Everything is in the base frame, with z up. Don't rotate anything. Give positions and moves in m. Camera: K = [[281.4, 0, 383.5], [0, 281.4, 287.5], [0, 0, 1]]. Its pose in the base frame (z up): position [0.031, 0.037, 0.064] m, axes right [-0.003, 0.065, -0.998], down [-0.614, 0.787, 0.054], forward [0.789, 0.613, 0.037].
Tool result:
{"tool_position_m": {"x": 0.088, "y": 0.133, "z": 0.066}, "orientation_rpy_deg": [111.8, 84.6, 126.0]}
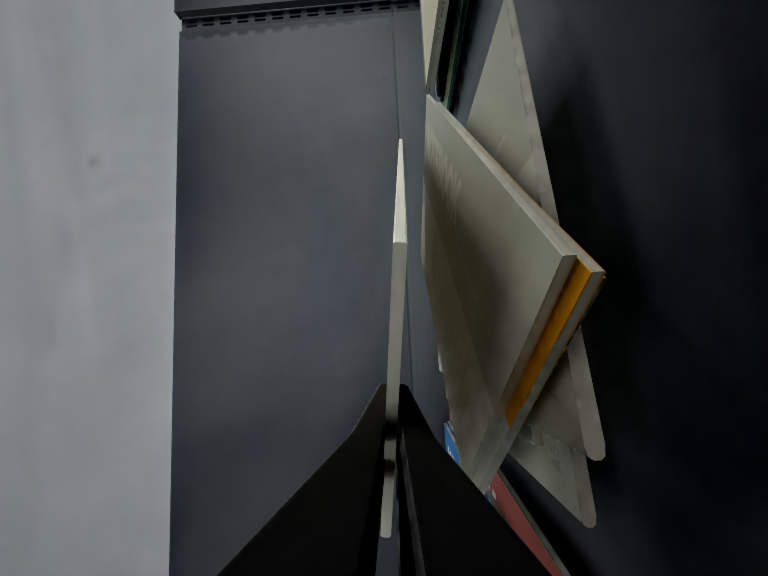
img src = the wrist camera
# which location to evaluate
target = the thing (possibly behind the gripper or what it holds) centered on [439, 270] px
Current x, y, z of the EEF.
{"x": 0.088, "y": 0.133, "z": 0.066}
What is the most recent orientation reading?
[111.8, 84.6, 126.0]
